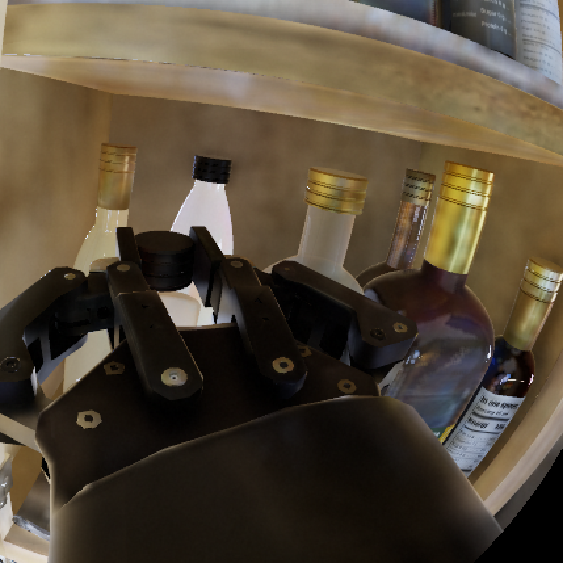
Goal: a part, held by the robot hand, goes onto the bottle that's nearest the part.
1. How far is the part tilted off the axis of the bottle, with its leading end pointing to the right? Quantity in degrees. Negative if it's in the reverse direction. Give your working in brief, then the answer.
Leading end at (160,277)
10 mm back along its center line: (162,258)
If it were straight, that would be at (164,258)
The difference has a component of 2.0 px to the left
At about 2.18 px/mm, that's 2.0 / 2.18 = 0.9 mm
Its upper end leans asin(0.9 / 10) = 5° that way, so its leading end points to the right
Answer: 5
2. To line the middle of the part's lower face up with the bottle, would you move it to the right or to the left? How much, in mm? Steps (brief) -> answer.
Leading end at (160,277), bottle at (175,303)
Gap along the axis ≈ 12.3 mm
Pushed straight on, it lands at (156,300)
Its miss has a component of 18.7 px to the left
Scale that way ≈ 2.08 px/mm
Offset = 18.7 / 2.08 = 9.0 mm
Answer: Right, 9.0 mm
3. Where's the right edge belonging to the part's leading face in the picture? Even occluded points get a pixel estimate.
(192,280)
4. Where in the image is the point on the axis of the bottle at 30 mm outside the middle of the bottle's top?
(186,245)
